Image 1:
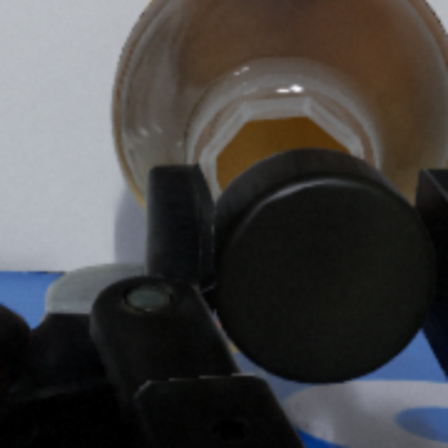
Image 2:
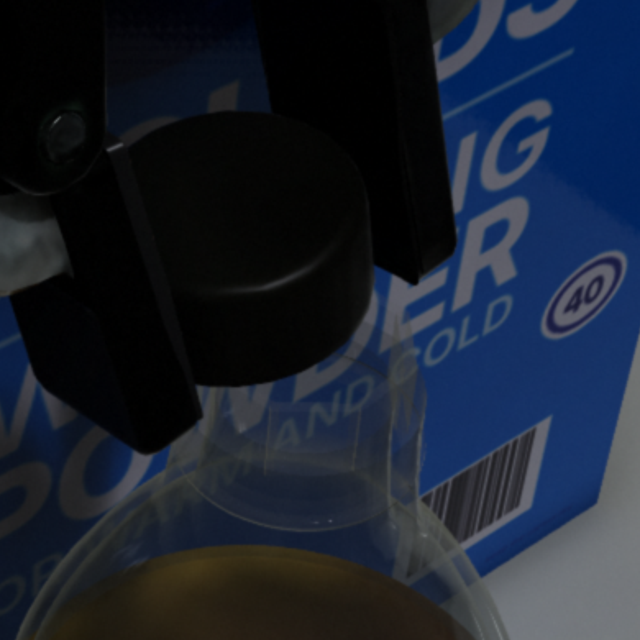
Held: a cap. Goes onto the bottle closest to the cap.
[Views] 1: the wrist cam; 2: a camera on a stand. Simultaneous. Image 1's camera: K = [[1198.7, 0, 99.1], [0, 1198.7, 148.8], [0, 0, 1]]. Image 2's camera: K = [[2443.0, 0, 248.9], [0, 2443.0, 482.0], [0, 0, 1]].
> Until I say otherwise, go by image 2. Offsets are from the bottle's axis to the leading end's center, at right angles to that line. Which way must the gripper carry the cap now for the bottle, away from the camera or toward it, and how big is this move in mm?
Toward the camera, 3.0 mm.
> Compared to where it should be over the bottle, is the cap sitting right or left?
left
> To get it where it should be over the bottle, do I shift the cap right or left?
right
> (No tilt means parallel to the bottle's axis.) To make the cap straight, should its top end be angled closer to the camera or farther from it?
It should be angled farther from the camera.
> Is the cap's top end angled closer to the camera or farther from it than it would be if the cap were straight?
It's angled closer to the camera.
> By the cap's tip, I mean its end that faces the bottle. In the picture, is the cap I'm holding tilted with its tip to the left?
No
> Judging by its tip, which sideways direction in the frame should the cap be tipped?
Left
